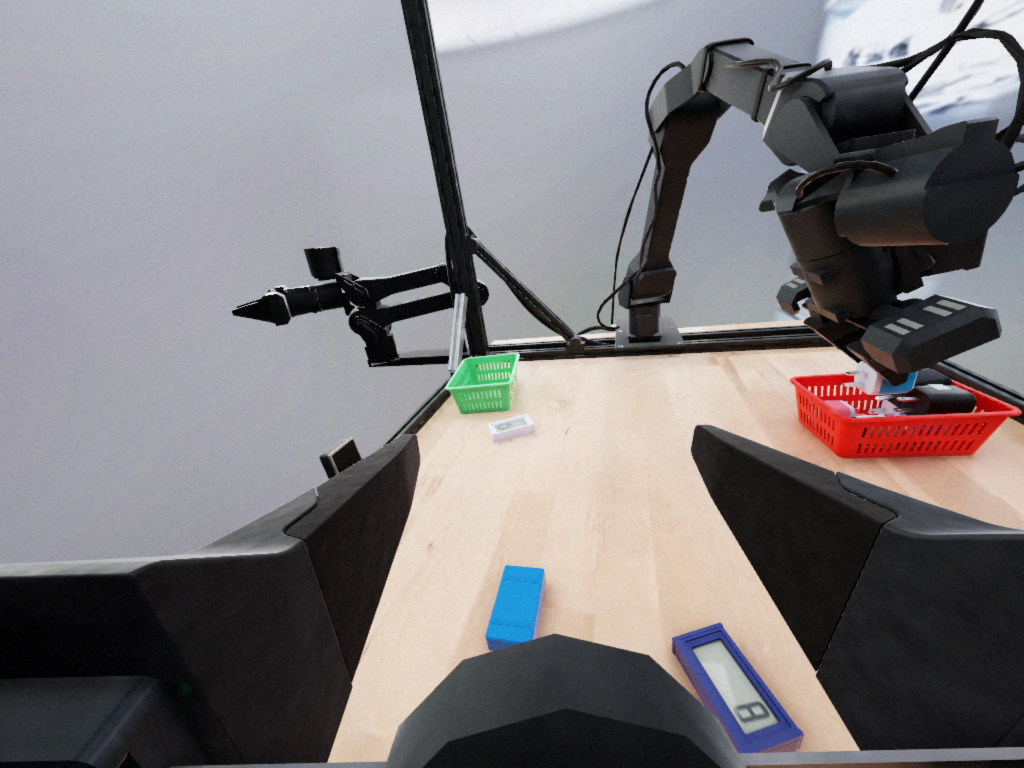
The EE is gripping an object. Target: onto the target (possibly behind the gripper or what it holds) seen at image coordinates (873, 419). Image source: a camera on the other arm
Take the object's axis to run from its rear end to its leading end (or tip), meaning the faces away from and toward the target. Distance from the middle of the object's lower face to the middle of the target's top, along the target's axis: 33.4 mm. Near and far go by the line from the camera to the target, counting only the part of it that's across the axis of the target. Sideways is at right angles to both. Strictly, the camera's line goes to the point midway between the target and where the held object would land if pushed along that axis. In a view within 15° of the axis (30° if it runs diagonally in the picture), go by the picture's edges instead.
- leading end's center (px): (881, 390)
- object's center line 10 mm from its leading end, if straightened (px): (883, 381)
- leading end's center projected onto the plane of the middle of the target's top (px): (873, 419)
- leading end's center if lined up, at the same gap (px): (880, 390)
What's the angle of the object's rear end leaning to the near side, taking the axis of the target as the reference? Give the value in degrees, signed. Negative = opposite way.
3
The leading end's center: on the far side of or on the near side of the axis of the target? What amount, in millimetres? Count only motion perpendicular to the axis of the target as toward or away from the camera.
Can't tell exactly from this view: probably between 8.0 mm to the near side and 3.0 mm to the far side. I'd look again from closer, or from another side.
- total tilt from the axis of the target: 3 degrees
